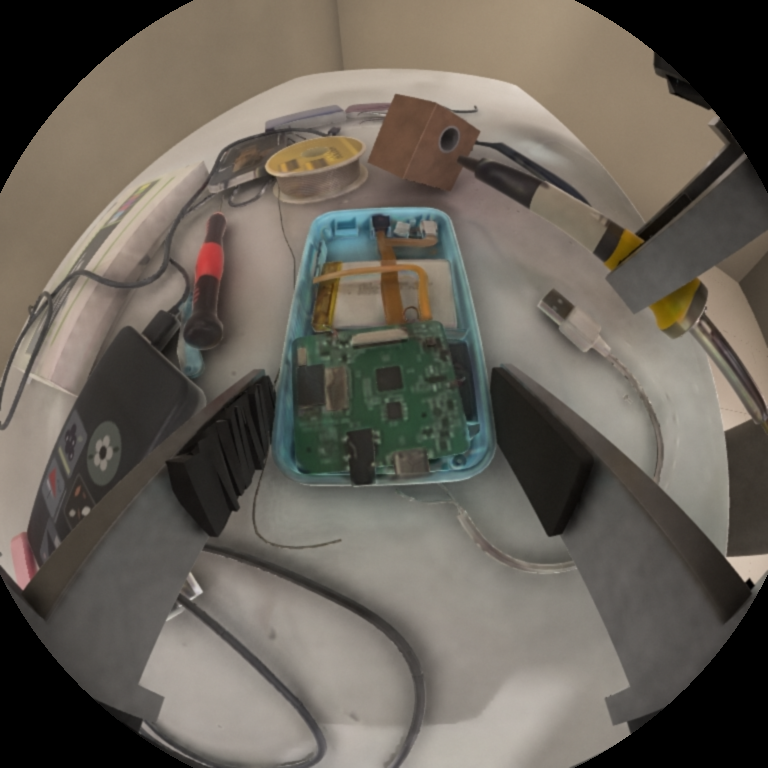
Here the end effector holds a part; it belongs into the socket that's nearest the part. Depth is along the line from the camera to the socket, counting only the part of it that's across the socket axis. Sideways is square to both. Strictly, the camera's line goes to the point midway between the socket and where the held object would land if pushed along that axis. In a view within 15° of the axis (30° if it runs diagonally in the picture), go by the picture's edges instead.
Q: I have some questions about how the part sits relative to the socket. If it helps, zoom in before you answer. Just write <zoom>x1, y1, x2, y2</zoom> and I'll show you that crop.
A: <zoom>400, 100, 550, 250</zoom>
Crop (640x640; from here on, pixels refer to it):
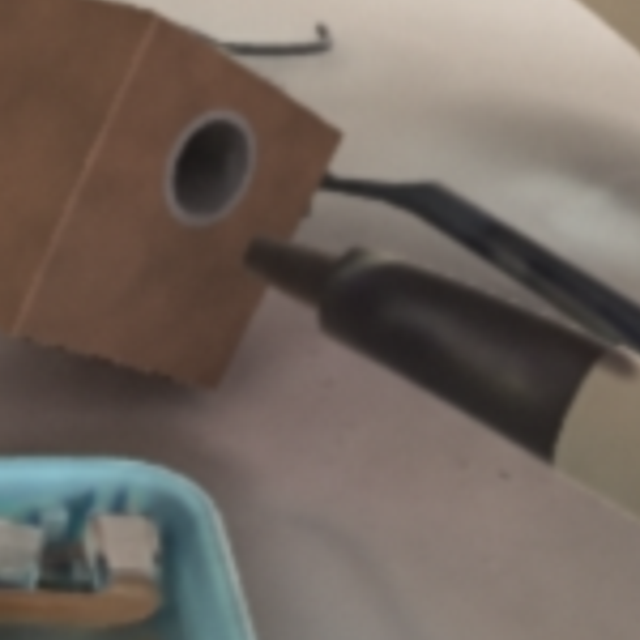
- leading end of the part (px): (257, 255)
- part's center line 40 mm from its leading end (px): (551, 389)
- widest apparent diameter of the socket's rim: 102 px
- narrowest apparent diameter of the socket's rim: 70 px
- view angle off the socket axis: 52.6°
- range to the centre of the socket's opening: 17.4 cm
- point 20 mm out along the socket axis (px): (340, 222)
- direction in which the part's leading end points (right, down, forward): [-0.71, -0.63, 0.31]
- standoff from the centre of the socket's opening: 11 mm
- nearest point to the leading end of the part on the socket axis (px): (278, 195)
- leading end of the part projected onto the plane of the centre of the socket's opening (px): (192, 226)
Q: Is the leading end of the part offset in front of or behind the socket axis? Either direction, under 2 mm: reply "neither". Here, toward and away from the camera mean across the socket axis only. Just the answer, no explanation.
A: neither
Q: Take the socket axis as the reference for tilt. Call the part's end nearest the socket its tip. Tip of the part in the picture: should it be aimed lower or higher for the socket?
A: higher
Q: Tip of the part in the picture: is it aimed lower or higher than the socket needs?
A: lower
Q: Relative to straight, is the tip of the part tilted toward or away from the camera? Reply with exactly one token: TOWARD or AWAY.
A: TOWARD
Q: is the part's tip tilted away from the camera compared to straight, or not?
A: no
